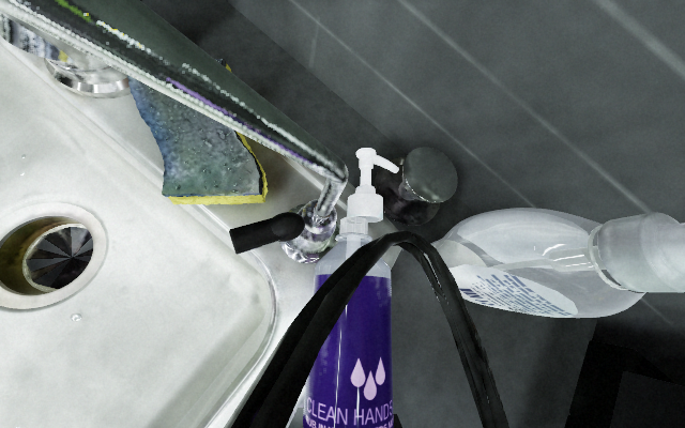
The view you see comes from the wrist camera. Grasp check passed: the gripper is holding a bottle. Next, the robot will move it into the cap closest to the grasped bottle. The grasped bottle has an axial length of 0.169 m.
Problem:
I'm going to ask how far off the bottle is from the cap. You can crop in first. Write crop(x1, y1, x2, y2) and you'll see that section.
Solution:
crop(280, 170, 430, 320)
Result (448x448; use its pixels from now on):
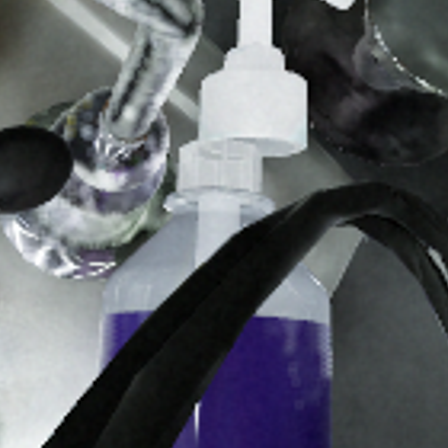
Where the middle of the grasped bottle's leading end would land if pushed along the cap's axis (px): (220, 142)
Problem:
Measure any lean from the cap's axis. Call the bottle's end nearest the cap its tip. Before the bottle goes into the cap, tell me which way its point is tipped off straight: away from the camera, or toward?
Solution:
Away
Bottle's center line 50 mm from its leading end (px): (212, 383)
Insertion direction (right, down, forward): [0.04, -0.97, 0.22]
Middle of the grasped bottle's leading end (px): (220, 151)
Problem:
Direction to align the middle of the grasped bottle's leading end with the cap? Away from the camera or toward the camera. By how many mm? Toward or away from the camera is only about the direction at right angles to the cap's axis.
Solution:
Unclear from this view: somewhere between 3 mm toward and 12 mm away. A closer look or another angle would help.
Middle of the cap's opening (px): (252, 146)
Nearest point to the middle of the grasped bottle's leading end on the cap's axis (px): (252, 155)
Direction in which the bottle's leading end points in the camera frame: [0.05, -0.95, 0.32]
